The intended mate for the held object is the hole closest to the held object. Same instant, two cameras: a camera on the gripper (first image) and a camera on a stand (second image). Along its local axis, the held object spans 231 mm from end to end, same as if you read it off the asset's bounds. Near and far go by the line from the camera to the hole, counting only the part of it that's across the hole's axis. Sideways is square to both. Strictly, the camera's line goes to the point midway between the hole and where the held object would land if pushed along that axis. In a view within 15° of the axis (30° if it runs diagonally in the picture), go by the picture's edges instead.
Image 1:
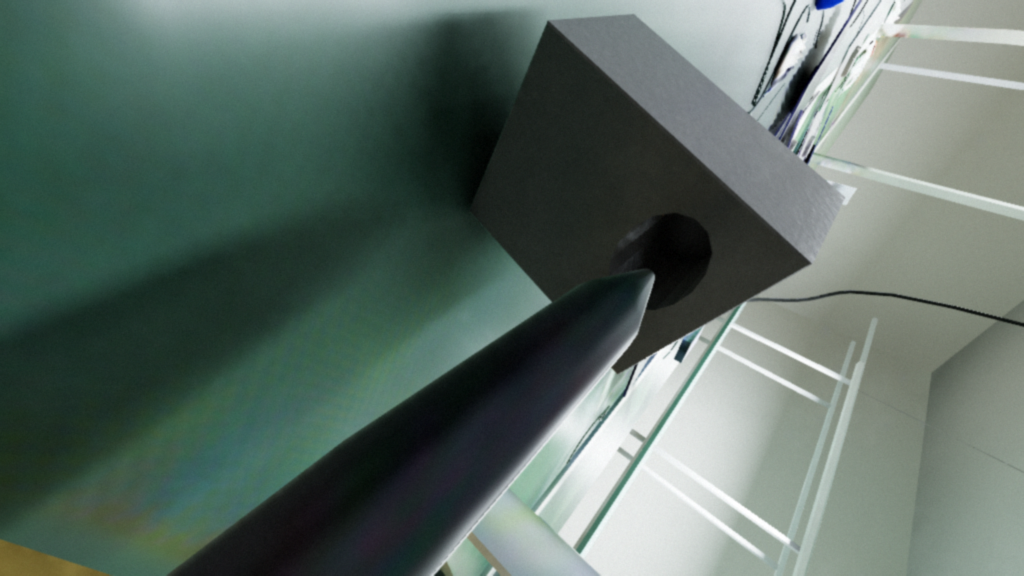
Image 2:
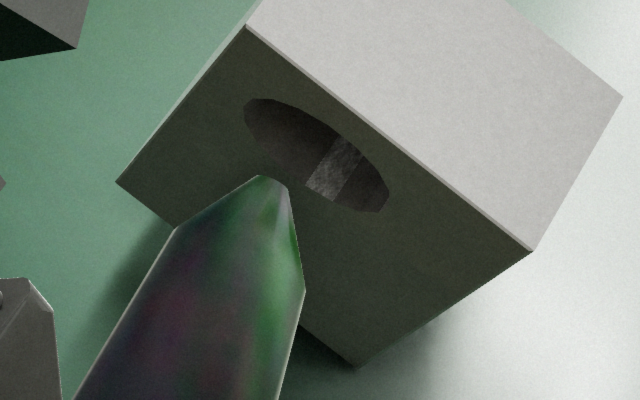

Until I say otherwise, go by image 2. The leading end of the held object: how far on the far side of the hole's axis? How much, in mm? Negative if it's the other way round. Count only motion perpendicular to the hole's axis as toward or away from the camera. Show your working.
Image 2: leading end at (271, 184), hole at (316, 156)
Image 1: leading end at (644, 278), hole at (654, 265)
Let g be the gap along the axis, d the offset away from image 2's camera, and s the offset to the right in image 2
s ≈ -4.5 mm
In image 2 it looks 10.5 mm out along the axis: 0.84 g + 0.54 d = 10.5
In image 1 it looks 0.6 mm across the axis (down is positive): -1.0 d + 0.06 s = 0.6
Solving: g = 13.1 mm, d = -0.9 mm
So: -0.9
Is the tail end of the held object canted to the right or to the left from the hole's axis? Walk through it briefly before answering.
Leading end at (271, 184)
30 mm back along its center line: (223, 300)
If it were straight, that would be at (201, 284)
The difference has a component of 26.7 px to the right
At about 4.77 px/mm, that's 26.7 / 4.77 = 5.6 mm
Its tail end leans asin(5.6 / 30) = 11° that way, so its leading end points to the left
So: right
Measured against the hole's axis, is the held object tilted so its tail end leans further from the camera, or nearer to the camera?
further
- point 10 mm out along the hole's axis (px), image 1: (638, 280)
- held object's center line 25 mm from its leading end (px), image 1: (585, 330)
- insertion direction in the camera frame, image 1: [0.66, -0.45, 0.59]
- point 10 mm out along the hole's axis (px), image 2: (294, 187)
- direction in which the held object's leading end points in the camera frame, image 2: [0.33, -0.81, 0.48]
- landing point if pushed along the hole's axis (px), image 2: (300, 142)
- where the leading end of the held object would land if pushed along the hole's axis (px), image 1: (665, 258)
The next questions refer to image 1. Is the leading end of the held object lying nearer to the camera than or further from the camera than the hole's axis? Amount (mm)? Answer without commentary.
nearer, 4.5 mm
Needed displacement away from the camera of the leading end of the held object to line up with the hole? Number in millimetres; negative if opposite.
4.5
